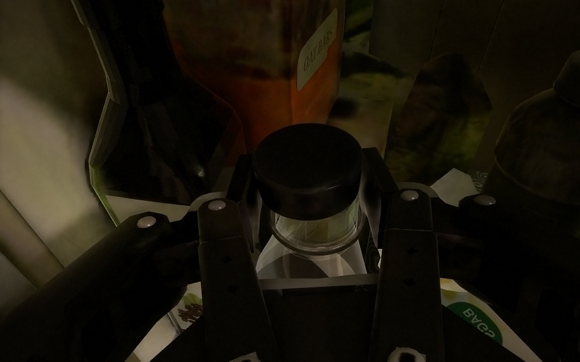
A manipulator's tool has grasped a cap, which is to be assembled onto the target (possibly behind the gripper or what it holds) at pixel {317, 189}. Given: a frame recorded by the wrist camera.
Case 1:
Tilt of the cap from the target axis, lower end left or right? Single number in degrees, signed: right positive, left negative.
3.8

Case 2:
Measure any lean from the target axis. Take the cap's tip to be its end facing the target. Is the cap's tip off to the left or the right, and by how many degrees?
The right, 3.8°

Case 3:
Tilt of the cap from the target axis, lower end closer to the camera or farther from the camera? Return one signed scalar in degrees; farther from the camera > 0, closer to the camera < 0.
-2.6

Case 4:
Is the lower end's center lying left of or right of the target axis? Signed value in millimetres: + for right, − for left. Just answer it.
-3

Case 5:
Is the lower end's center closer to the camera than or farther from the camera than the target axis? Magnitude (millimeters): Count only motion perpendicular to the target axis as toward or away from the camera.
1 mm closer

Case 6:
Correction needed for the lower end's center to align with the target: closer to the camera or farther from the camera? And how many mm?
1 mm farther
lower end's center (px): [308, 184]
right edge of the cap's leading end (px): [359, 183]
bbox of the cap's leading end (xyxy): [259, 153, 359, 221]
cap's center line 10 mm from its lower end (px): [307, 164]
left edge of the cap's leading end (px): [259, 185]
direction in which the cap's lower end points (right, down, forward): [0.09, 0.74, 0.67]
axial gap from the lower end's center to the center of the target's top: 4 mm
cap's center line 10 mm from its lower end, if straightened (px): [309, 165]
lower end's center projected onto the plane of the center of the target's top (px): [308, 190]
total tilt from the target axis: 4.6°
